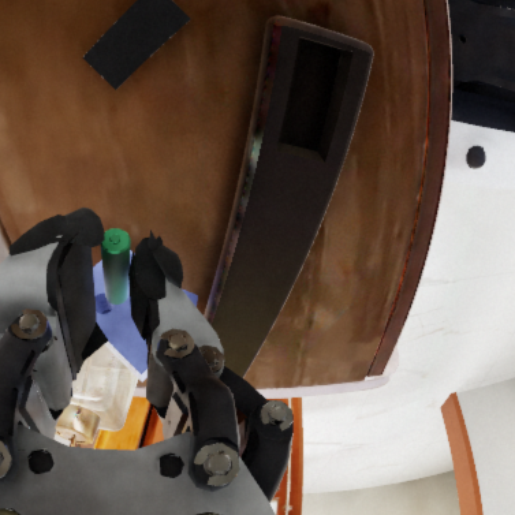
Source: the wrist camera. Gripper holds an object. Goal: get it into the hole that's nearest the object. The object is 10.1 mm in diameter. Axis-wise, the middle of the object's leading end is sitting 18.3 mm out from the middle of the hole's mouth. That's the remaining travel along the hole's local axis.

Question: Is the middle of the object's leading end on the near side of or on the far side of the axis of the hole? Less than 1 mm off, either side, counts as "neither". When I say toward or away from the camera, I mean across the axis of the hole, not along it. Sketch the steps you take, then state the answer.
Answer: Leading end at (116, 294), hole at (103, 303)
Gap along the axis ≈ 18.3 mm
Pushed straight in, it lands at (119, 307)
Its miss has a component of 8.4 px to the near side
Scale that way ≈ 1.92 px/mm
Offset = 8.4 / 1.92 = 4.4 mm
Answer: near side

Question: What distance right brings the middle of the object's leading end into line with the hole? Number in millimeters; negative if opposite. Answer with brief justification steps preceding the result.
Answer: Leading end at (116, 294), hole at (103, 303)
Gap along the axis ≈ 18.3 mm
Pushed straight in, it lands at (119, 307)
Its miss has a component of 14.9 px right
Scale that way ≈ 2.04 px/mm
Offset = 14.9 / 2.04 = 7.3 mm
Answer: -7.3

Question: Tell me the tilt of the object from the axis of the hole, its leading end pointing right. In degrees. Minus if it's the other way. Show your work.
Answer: Leading end at (116, 294)
30 mm back along its center line: (115, 260)
If it were straight, that would be at (110, 266)
The difference has a component of 7.0 px right
At about 2.75 px/mm, that's 7.0 / 2.75 = 2.5 mm
Its back end leans asin(2.5 / 30) = 5° that way, so its leading end points left
Answer: -5

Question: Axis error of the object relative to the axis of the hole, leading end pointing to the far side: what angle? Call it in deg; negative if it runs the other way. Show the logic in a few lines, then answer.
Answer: If it were straight, the object would be seen about 21° from end-on
It's seen about 24° from end-on
Its back end leans 24 - 21 = 3° to the far side, so its leading end points to the near side
Answer: -3
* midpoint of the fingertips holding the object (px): (116, 252)
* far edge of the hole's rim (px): (100, 293)
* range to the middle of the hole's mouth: 17.1 cm
